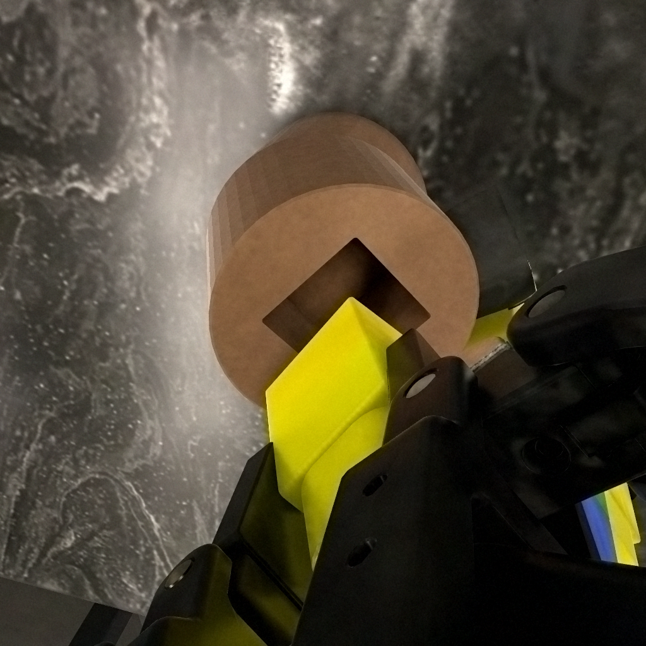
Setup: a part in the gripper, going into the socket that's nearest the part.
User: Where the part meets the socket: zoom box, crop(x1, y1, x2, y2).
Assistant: crop(160, 210, 500, 550)
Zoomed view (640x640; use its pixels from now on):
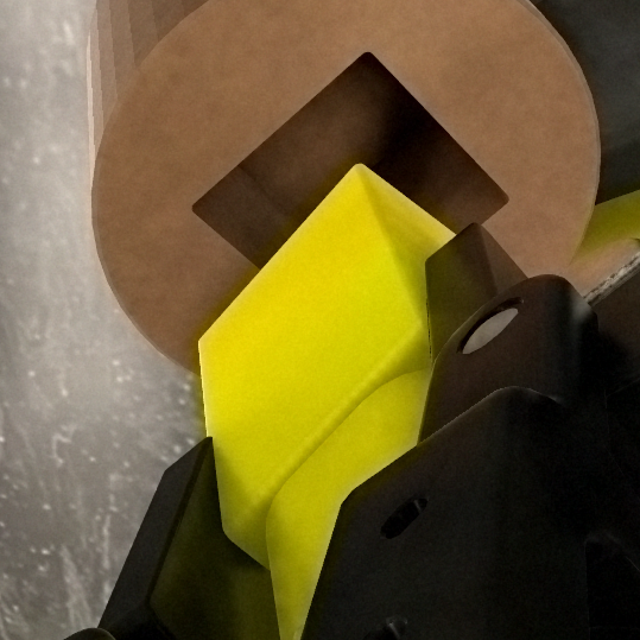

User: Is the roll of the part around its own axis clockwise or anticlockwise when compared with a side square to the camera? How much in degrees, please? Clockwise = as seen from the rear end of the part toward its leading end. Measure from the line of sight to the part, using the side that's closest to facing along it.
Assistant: 32 deg anticlockwise

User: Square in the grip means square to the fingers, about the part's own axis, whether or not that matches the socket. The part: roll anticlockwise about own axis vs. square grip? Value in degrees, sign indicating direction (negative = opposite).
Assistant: 9

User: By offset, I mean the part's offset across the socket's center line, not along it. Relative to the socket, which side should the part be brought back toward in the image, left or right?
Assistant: Right

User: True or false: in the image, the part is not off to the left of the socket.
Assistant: False

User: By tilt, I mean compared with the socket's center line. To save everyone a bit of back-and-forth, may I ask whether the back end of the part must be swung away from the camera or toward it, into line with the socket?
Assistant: Away

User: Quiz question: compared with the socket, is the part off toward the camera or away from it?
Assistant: Away from it

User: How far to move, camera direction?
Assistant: 4.7 mm toward the camera.

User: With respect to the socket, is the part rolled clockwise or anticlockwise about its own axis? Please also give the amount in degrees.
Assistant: 7 deg anticlockwise
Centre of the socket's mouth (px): x=354, y=203
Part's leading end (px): x=368, y=319
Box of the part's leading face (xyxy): [195, 159, 538, 460]
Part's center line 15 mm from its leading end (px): x=391, y=384
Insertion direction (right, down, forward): [-0.17, -0.49, 0.86]
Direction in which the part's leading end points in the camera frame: [-0.13, -0.42, 0.90]
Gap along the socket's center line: 19.4 mm
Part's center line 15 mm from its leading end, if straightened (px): x=396, y=392
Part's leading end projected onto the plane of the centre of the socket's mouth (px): x=339, y=240
